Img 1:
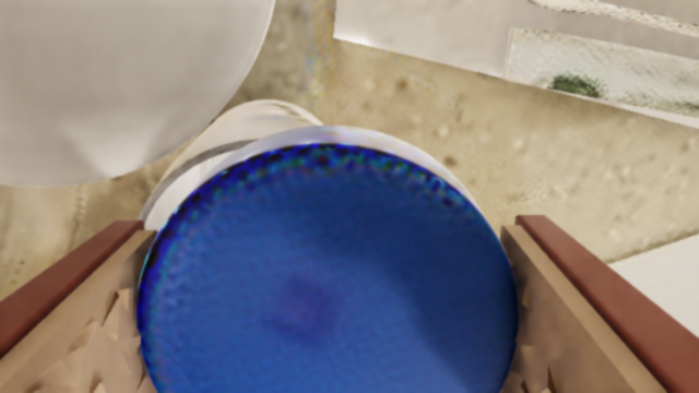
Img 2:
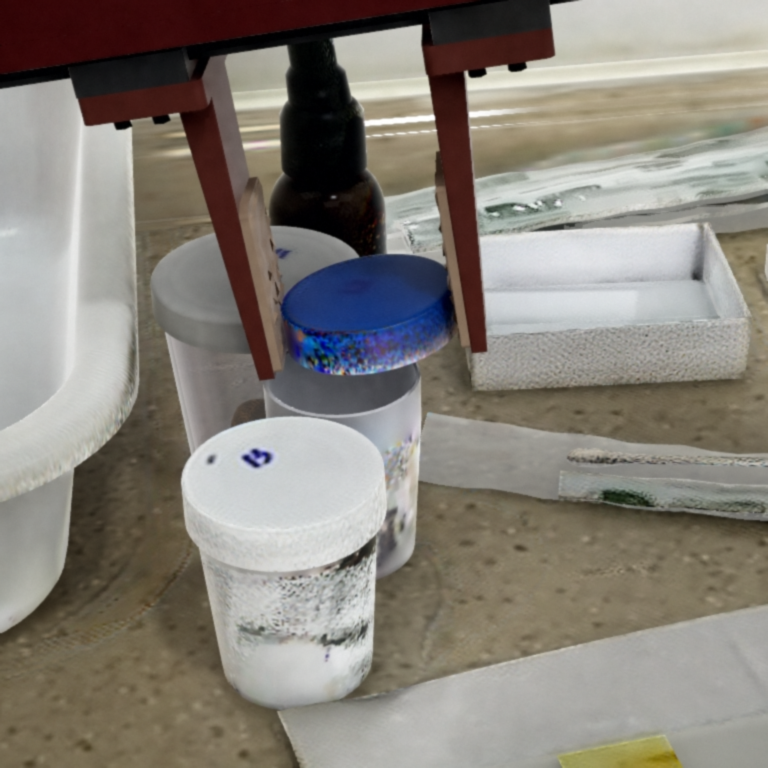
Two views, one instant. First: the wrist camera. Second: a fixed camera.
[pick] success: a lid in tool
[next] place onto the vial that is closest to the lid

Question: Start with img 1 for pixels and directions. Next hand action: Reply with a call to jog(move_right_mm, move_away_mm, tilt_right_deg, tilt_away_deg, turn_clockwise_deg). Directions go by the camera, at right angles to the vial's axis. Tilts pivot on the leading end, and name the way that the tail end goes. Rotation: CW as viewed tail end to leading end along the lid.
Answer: jog(-8.0, 1.3, 7, 2, 0)
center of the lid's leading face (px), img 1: (331, 289)
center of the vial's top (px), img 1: (267, 268)
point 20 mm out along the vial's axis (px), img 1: (265, 353)
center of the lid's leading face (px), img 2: (374, 332)
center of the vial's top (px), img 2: (341, 374)
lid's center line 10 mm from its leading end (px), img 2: (366, 293)
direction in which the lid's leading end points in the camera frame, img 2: [0.16, 0.86, 0.47]
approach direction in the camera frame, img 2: [0.03, 0.86, 0.52]
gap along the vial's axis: 10.2 mm
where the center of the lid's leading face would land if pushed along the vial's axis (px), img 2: (375, 370)
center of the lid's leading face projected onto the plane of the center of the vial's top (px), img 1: (323, 254)

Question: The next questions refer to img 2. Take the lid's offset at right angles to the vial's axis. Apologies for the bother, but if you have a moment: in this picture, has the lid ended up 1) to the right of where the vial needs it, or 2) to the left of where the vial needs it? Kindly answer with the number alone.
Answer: 1

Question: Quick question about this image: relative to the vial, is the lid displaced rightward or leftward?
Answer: It's displaced rightward.
